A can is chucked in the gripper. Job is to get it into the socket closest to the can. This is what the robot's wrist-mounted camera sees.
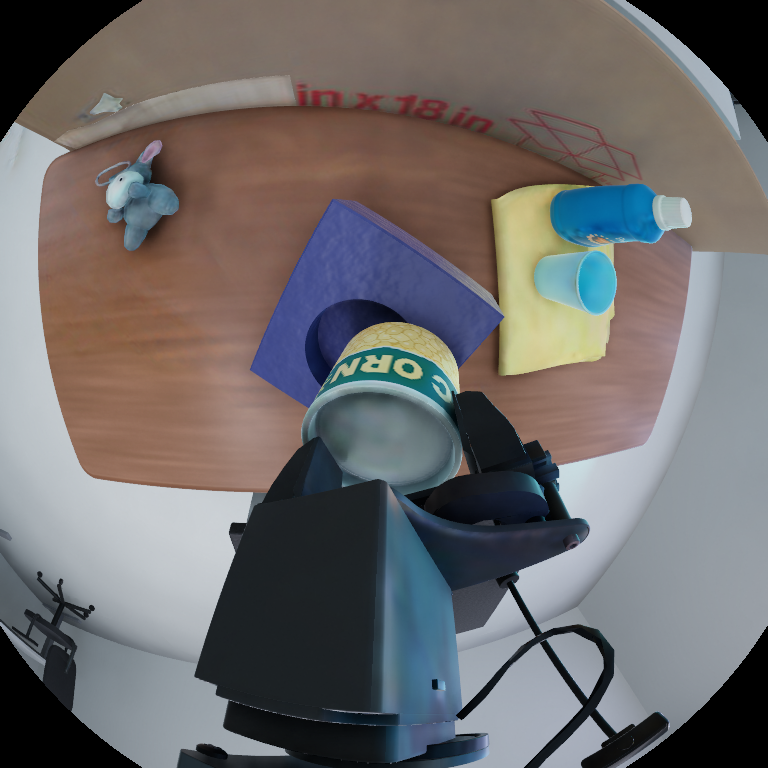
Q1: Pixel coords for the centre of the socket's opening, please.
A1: [361, 357]
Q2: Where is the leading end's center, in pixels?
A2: [398, 377]
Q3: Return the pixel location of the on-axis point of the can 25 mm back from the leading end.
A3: [391, 405]
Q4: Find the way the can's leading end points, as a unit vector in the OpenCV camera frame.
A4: [0.16, -0.54, 0.83]
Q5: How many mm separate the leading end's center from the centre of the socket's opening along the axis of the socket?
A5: 5.8 mm
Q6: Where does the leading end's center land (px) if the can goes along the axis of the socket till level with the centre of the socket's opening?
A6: [399, 372]
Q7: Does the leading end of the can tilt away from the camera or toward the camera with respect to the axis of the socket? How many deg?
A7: 2° toward
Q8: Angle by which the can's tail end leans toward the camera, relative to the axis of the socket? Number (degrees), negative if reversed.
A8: -2
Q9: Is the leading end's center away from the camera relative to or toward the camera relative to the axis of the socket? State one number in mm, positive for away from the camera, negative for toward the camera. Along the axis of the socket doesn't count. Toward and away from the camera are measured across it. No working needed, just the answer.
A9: 0.0
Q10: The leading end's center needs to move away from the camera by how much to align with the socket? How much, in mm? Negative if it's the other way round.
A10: 0.0
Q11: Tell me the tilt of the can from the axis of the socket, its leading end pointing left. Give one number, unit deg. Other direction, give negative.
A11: 1
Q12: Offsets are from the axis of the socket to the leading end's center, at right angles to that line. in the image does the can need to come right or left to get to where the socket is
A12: left
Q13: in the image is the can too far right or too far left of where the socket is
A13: too far right
